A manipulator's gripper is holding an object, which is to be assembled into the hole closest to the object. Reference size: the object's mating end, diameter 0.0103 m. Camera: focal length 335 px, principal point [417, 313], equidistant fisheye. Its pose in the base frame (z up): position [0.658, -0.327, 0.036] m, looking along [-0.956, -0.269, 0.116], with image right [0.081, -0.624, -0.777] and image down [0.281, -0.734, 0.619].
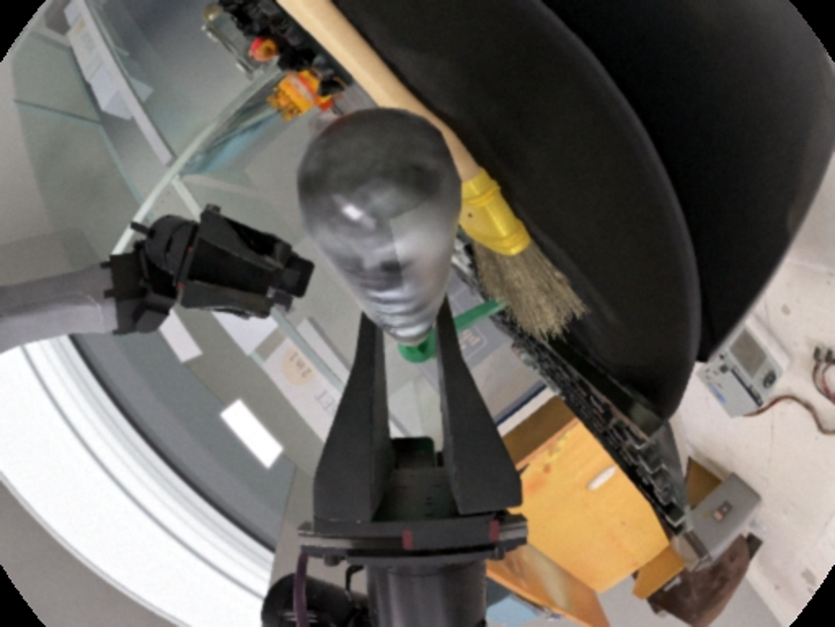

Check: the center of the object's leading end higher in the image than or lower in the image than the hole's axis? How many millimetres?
0 mm

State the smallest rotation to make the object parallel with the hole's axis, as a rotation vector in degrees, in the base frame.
[6, -12, -1]

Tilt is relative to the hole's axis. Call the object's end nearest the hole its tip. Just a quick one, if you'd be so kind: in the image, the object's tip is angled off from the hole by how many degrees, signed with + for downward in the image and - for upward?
+9°

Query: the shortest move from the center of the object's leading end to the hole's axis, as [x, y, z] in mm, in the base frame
[-0.1, 0.1, 0.0]

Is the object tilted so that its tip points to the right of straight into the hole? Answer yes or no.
no

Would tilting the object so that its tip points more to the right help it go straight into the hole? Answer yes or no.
yes

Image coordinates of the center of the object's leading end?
[414, 344]

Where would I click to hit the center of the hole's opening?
[416, 343]

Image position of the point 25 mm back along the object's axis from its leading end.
[412, 336]

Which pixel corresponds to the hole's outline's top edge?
[416, 332]

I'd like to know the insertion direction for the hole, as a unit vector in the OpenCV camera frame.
[0.22, 0.09, 0.97]

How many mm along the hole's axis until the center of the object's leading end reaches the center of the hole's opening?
Hard to tell when looking along the axis: roughly 0 to 15 mm. A look from the side would help.

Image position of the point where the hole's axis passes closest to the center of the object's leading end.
[414, 343]

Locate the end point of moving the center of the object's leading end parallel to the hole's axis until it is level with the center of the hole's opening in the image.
[416, 344]
